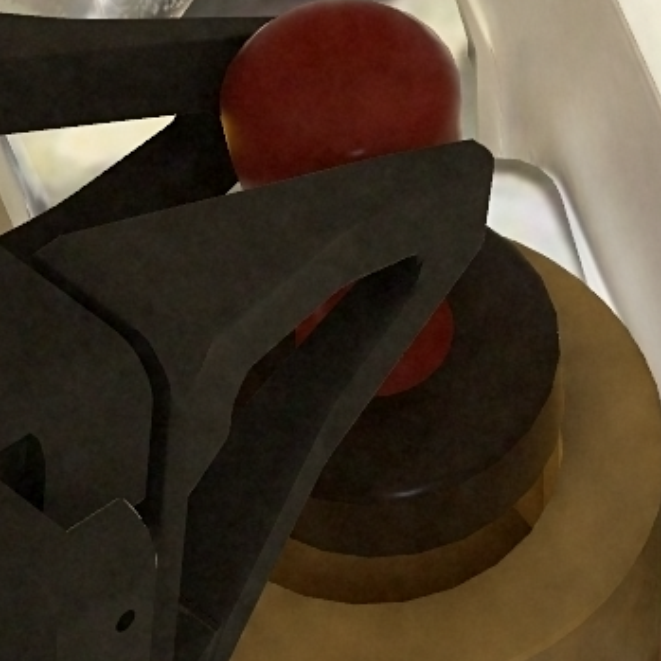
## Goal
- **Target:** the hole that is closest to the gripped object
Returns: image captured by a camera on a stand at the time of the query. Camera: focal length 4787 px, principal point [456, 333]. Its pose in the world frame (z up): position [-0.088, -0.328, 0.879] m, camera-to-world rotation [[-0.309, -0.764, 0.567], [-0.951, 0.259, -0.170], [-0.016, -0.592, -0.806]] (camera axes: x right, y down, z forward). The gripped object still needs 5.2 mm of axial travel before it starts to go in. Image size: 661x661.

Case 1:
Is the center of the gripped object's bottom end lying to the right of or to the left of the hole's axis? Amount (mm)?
2.0 mm right

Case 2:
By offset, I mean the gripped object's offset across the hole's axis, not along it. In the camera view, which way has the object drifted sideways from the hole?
To the right

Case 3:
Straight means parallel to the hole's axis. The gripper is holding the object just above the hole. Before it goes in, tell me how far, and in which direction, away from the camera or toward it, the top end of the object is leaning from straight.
2 degrees, toward the camera

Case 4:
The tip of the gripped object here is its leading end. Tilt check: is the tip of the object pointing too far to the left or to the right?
right

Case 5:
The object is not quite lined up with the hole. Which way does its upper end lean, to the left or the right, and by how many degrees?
To the left, 3°

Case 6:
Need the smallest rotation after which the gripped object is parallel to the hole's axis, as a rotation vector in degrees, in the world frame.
[4, 2, 0]

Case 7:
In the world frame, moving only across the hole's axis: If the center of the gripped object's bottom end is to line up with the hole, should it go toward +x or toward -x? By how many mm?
1.2 mm -x

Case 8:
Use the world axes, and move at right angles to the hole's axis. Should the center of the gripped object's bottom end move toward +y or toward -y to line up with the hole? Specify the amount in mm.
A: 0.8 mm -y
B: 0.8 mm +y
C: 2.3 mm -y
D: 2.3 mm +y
D

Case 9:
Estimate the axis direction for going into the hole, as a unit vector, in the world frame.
[0.00, 0.00, -1.00]

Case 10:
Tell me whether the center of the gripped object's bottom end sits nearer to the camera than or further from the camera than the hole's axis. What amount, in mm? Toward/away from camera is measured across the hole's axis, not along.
1.7 mm further

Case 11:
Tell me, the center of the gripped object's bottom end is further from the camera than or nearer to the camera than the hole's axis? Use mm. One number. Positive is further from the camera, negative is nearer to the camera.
1.7

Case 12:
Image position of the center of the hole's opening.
[371, 444]

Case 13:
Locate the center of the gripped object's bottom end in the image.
[385, 407]

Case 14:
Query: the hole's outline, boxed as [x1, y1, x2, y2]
[180, 290, 562, 604]

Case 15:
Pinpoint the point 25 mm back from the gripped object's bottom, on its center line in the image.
[368, 292]

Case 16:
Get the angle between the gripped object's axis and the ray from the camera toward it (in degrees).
33

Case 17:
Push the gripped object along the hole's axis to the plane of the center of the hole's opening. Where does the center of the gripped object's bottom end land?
[386, 431]

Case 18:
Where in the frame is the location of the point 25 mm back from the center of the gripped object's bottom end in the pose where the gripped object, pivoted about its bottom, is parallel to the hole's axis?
[379, 284]

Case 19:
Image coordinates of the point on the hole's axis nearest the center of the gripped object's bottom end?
[370, 419]
